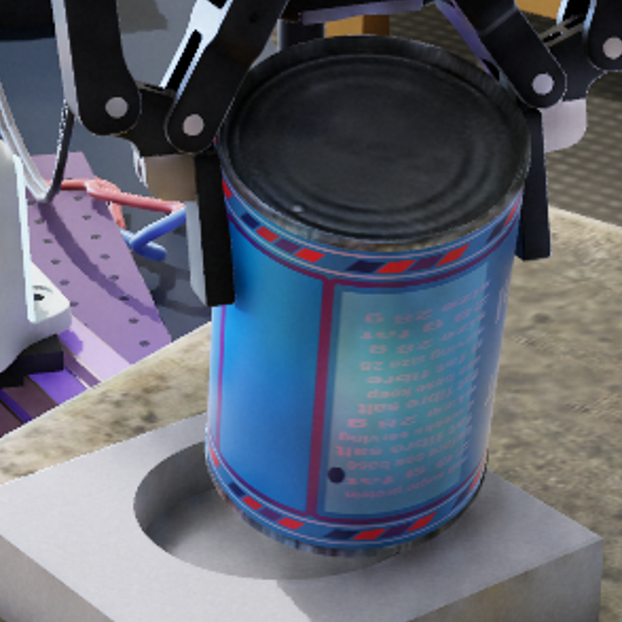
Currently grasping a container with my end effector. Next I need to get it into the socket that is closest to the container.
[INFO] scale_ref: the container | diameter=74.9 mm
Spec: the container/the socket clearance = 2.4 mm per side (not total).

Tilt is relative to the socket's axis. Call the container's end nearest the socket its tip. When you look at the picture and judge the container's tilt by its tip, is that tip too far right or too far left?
The tip is too far left.
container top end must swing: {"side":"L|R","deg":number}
{"side":"L","deg":3}
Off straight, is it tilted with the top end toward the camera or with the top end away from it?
Top toward
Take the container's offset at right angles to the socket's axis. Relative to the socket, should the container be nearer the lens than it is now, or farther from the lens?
Nearer
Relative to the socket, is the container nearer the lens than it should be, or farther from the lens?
Farther
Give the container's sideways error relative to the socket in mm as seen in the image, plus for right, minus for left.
+16 mm
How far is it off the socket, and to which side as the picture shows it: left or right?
16 mm to the right
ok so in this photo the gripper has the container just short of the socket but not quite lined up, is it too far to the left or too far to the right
too far to the right
